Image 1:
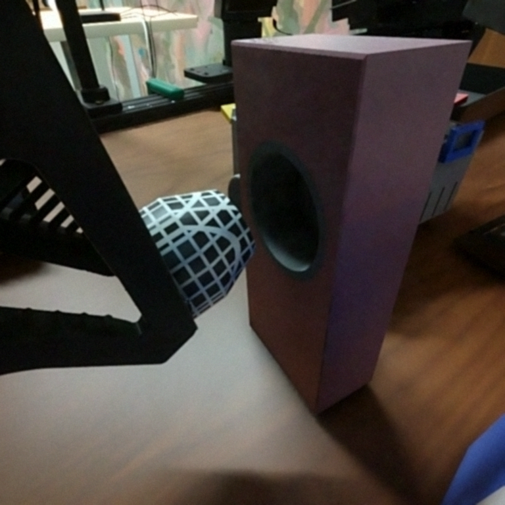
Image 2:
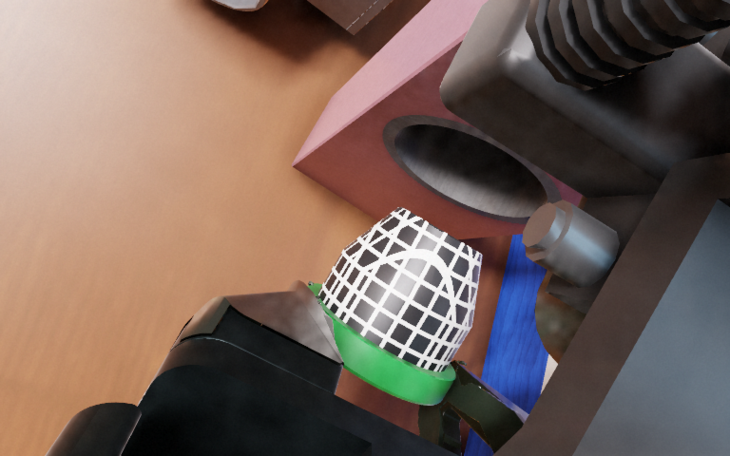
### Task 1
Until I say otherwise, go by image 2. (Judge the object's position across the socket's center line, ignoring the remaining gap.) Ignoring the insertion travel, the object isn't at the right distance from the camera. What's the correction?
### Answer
Move it farther from the camera.
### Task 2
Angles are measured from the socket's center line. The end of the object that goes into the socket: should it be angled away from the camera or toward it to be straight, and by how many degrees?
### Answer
Away from the camera, 17°
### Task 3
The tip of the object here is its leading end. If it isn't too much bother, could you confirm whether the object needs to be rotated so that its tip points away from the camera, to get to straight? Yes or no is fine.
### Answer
Yes
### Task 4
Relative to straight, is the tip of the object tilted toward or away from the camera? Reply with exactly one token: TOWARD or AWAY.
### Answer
TOWARD
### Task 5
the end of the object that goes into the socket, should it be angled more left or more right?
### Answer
left
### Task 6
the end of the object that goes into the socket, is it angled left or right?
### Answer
right
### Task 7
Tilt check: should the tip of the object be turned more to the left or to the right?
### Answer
left
